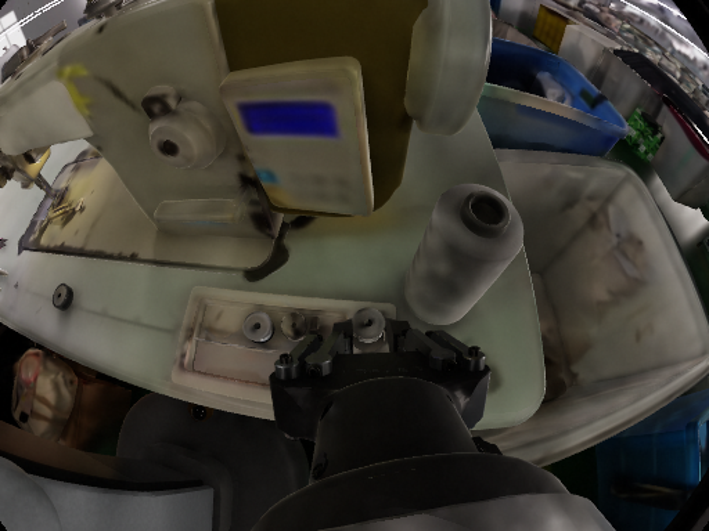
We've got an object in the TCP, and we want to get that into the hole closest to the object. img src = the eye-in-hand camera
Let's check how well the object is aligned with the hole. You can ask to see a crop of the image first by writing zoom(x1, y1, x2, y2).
zoom(290, 270, 430, 410)
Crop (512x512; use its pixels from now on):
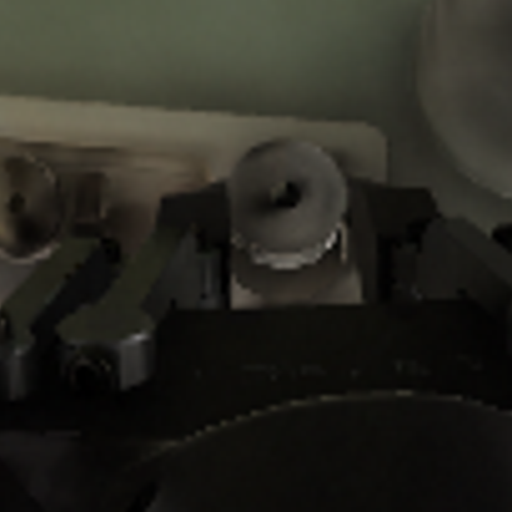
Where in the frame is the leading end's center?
x=283, y=211
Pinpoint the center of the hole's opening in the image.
x=283, y=239
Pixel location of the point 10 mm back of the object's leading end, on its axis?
x=285, y=196
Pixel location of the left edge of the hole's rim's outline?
x=221, y=226
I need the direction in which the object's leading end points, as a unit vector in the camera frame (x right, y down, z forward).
[0.01, 0.49, 0.87]
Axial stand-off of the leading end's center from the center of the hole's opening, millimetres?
Hard to tell from nearly end-on: roughly 0 to 10 mm. A look from the side would settle it.
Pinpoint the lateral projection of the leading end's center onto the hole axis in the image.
x=283, y=238
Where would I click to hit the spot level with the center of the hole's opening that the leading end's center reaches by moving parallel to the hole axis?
x=283, y=212
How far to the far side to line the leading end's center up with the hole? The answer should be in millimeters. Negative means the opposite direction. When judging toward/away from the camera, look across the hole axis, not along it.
-6.1
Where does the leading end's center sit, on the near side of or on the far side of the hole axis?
far side
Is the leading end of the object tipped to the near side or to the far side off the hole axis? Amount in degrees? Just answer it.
near side, 1°
